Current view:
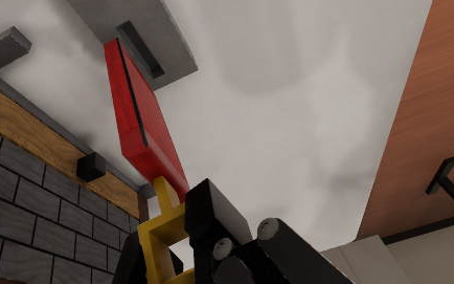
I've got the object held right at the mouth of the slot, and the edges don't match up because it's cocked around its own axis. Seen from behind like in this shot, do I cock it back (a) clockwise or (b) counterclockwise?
b
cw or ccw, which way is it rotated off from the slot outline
cw
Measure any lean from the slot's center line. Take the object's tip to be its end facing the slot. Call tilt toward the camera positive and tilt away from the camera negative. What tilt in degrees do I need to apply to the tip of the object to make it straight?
+5°
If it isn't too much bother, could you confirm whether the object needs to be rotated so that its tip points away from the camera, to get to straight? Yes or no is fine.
No
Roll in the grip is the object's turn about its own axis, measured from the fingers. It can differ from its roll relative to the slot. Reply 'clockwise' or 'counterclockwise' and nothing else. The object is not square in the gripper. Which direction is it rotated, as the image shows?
clockwise
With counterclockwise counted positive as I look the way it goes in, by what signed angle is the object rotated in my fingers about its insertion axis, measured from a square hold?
-15°
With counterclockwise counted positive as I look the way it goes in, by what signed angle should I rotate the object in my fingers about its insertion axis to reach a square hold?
15°
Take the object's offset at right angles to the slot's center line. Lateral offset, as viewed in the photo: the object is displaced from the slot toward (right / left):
Left
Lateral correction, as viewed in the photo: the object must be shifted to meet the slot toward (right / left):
Right
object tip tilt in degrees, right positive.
-6
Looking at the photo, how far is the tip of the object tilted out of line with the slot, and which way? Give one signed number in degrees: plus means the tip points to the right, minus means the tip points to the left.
-6°
